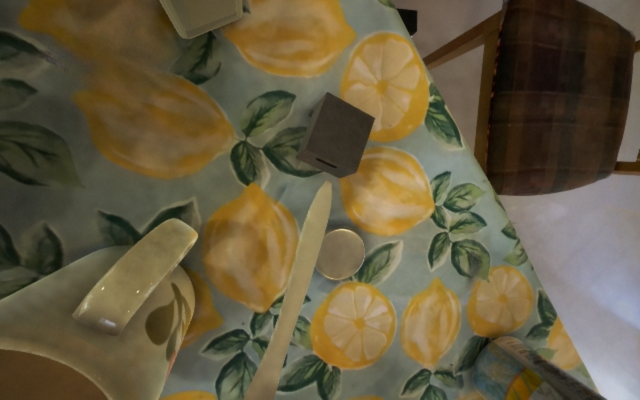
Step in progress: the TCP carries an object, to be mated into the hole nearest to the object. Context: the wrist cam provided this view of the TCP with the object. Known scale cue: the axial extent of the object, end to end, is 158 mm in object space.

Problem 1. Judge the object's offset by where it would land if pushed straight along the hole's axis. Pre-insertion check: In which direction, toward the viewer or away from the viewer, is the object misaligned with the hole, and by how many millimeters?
Away from the viewer, 3.6 mm
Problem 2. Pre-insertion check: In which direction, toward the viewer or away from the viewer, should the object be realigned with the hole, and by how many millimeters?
Toward the viewer, 3.6 mm
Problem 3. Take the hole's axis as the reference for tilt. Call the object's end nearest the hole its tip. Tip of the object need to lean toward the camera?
Yes
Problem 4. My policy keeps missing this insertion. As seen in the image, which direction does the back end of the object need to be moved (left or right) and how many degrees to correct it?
Left, 3 degrees
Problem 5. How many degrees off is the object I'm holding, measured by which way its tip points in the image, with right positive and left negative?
-3°
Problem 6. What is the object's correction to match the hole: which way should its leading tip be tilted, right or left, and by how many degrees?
Right, 3 degrees
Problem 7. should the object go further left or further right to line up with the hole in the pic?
further left
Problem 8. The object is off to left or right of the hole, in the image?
Right
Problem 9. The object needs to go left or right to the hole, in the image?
Left
